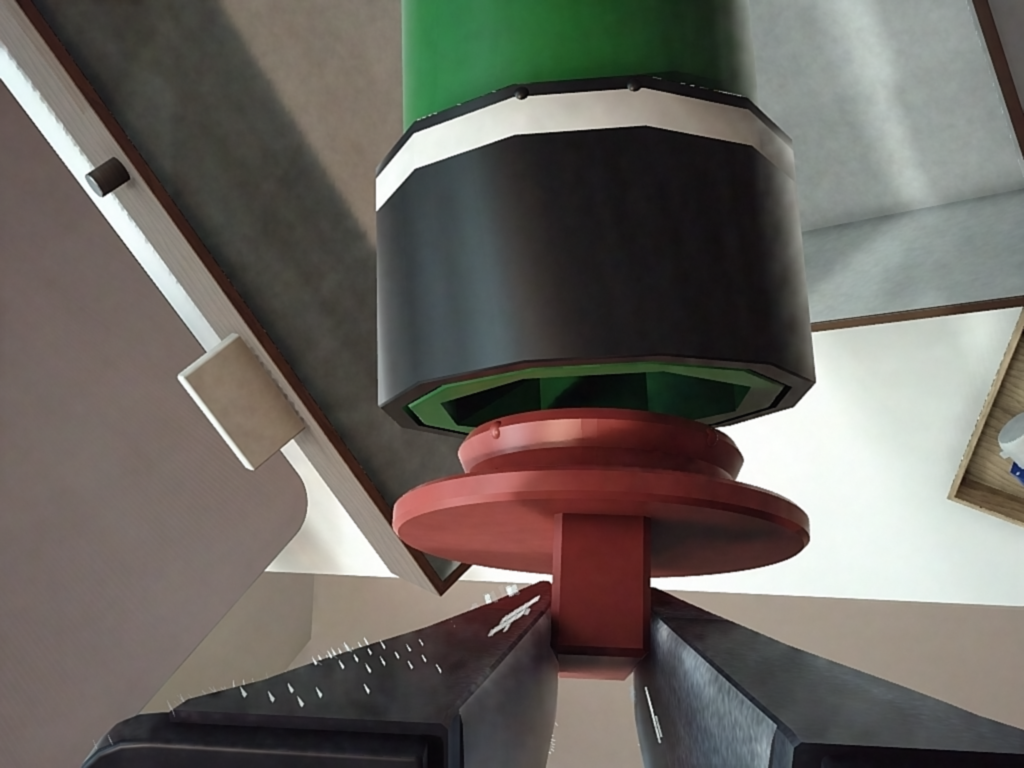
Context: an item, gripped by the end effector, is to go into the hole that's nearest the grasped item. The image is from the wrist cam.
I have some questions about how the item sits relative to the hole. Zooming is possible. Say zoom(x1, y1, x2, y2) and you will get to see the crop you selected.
zoom(240, 170, 790, 720)
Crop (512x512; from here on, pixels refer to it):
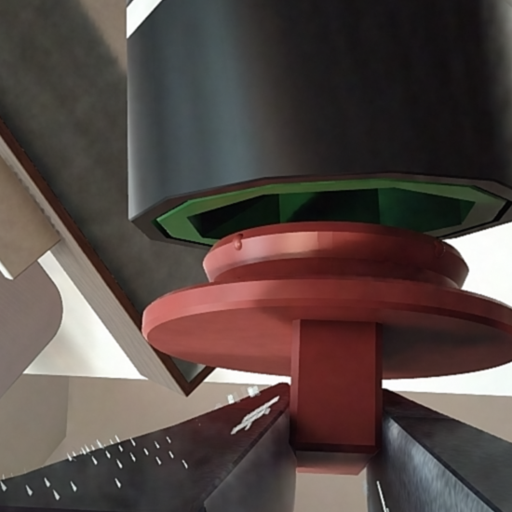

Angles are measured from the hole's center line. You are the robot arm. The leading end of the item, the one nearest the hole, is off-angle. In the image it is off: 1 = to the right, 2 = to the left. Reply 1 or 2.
1

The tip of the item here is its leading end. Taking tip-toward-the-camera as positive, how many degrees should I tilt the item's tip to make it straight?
7 degrees

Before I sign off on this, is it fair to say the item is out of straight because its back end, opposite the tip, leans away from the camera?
No

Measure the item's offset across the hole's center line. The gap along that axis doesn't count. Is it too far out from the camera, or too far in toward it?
Too far out from the camera, 2.5 mm.

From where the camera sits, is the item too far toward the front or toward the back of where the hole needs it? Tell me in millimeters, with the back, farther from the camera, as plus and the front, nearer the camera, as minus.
+2.5 mm
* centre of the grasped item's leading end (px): (334, 260)
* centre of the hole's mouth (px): (329, 221)
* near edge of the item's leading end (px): (334, 218)
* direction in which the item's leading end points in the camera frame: [0.05, -0.94, 0.33]
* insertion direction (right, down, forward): [-0.04, -0.98, 0.22]
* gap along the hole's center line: 5.8 mm
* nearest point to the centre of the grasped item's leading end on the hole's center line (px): (331, 257)
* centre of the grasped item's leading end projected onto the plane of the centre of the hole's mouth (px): (332, 224)
